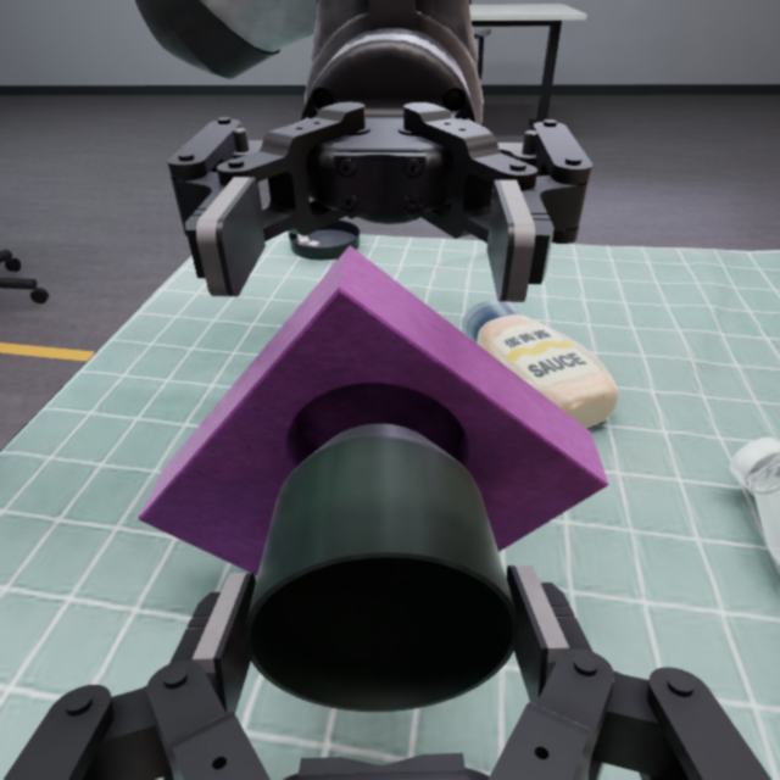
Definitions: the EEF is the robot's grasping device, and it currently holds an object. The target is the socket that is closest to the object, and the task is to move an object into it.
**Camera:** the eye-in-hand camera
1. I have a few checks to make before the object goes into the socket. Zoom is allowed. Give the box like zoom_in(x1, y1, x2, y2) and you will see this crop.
zoom_in(250, 340, 680, 770)
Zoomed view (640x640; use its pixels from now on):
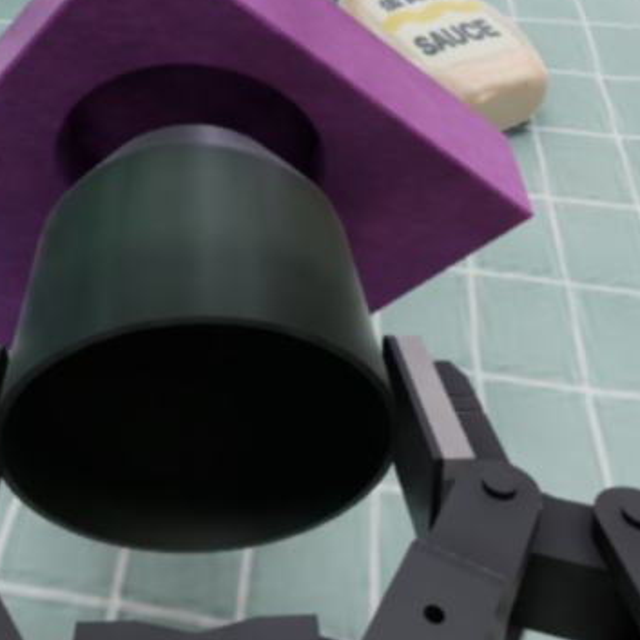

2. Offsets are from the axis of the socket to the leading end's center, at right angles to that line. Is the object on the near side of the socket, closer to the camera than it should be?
No

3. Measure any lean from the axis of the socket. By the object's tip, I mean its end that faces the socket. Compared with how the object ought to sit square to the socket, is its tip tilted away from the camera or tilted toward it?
Away from the camera

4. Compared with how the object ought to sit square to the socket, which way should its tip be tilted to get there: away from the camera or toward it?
Toward it

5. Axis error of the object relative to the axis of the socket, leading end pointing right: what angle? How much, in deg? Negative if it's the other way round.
-4

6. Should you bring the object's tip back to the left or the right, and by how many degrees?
The right, 4°
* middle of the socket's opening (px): (189, 171)
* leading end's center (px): (191, 200)
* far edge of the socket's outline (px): (181, 259)
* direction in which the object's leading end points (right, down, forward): [-0.03, -0.56, 0.83]
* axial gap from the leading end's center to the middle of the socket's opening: 3.1 mm
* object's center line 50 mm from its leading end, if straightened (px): (176, 376)
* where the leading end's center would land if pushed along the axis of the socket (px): (192, 191)
